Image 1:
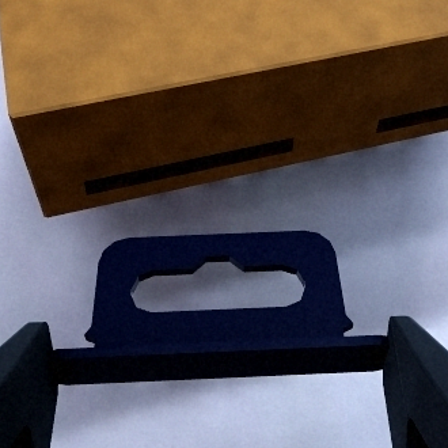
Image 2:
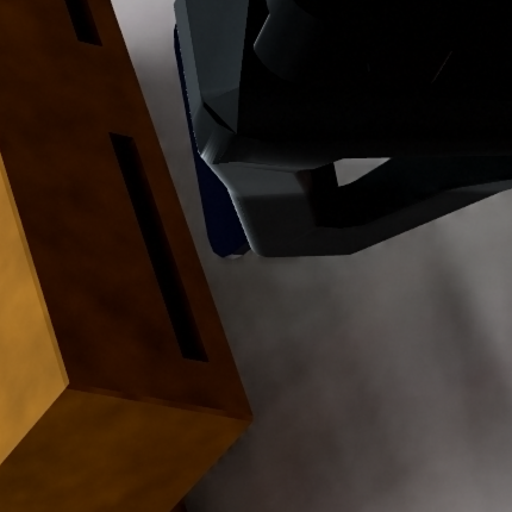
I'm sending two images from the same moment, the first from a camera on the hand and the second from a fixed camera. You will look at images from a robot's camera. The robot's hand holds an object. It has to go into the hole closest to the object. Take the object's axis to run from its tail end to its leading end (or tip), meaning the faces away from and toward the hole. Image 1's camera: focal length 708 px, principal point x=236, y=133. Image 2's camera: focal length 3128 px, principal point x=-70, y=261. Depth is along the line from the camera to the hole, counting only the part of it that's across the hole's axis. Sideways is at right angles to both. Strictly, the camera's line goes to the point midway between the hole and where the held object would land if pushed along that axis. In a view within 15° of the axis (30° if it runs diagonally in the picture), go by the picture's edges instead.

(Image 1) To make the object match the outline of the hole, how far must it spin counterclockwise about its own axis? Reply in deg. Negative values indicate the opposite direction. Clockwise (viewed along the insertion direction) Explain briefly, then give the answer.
Across its leading end, its midline runs from x=111, y=241 to x=322, y=232
Matched to the hole, that would run from x=110, y=239 to x=321, y=234
So it's rolled about 1° counterclockwise
So: -1
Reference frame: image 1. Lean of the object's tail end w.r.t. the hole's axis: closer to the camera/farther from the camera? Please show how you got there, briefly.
If it were straight, the object would be seen about 61° from end-on
It's seen about 54° from end-on
Its tail end leans 61 - 54 = 7° closer to the camera, so its leading end points farther from the camera
So: Closer
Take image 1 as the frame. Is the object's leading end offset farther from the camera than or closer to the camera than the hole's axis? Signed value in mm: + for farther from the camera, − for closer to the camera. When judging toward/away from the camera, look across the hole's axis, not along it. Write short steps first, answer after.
Image 1: leading end at x=216, y=236, hole at x=191, y=166
Image 2: leading end at x=196, y=142, hole at x=157, y=244
Let g be the gap along the axis, d the offset away from image 1's camera, and s the offset to the right in image 1
s ≈ 0.6 mm
In image 1 it looks 13.4 mm out along the axis: 0.82 g + 0.58 d = 13.4
In image 2 it looks -5.2 mm across the axis (right is positive): 0.62 d - 0.78 s = -5.2
Solving: g = 21.7 mm, d = -7.6 mm
So: -7.6
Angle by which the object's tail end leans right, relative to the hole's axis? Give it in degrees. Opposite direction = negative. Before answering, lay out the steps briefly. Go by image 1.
Leading end at x=216, y=236
20 mm back along its center line: x=219, y=340
If it were straight, that would be at x=248, y=341
The difference has a component of 27.3 px left
At about 6.26 px/mm, that's 27.3 / 6.26 = 4.4 mm
Its tail end leans asin(4.4 / 20) = 13° that way, so its leading end points right
So: -13
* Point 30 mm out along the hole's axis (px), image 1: x=231, y=296
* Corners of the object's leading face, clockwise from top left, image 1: x=110, y=238, x=322, y=229, x=321, y=235, x=111, y=244
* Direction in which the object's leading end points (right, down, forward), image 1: [-0.04, -0.72, 0.69]
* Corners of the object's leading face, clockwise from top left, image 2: x=170, y=27, x=181, y=29, x=222, y=260, x=211, y=259
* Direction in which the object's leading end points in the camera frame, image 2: [-0.44, 0.44, 0.78]
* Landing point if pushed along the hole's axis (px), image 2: x=116, y=238
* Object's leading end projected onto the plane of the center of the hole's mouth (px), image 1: x=188, y=143
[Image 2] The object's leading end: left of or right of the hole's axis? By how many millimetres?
5.2 mm left
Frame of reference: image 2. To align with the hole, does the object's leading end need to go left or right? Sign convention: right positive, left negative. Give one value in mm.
5.2
